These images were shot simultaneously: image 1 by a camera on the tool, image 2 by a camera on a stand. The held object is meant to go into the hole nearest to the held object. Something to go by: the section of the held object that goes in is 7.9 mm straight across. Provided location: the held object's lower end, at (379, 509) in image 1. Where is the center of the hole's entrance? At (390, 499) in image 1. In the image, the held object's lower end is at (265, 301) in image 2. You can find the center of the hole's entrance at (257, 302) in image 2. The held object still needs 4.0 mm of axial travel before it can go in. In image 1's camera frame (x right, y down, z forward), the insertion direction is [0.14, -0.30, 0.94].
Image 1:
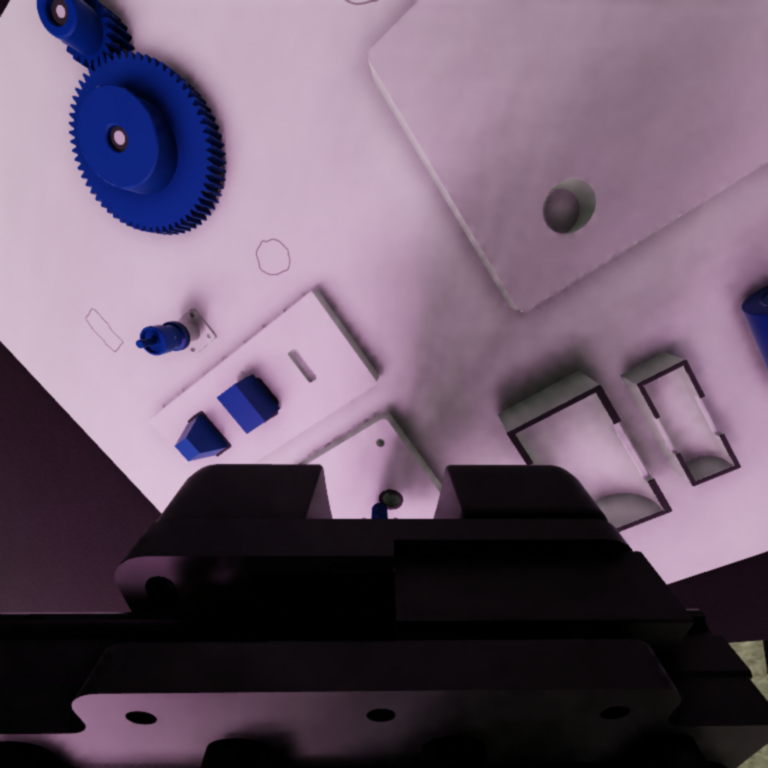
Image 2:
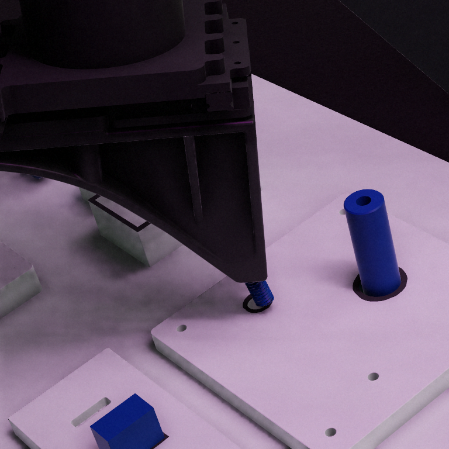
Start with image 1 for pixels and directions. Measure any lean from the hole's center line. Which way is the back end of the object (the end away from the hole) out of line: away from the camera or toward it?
Toward it

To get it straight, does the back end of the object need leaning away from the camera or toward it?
Away from the camera

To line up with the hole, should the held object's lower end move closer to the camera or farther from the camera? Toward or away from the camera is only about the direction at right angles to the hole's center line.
closer

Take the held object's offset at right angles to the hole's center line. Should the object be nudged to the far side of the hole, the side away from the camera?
No

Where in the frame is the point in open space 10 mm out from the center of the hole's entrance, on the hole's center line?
(388, 512)

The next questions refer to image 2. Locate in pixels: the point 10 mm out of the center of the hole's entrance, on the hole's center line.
(252, 283)

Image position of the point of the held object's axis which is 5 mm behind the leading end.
(260, 291)

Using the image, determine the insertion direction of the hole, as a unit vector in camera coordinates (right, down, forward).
[0.23, 0.77, 0.59]

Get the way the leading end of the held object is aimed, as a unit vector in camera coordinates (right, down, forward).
[0.41, 0.80, 0.44]

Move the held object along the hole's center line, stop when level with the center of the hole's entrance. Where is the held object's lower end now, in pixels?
(267, 308)

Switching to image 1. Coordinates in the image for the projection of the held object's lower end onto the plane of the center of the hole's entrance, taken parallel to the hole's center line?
(380, 504)
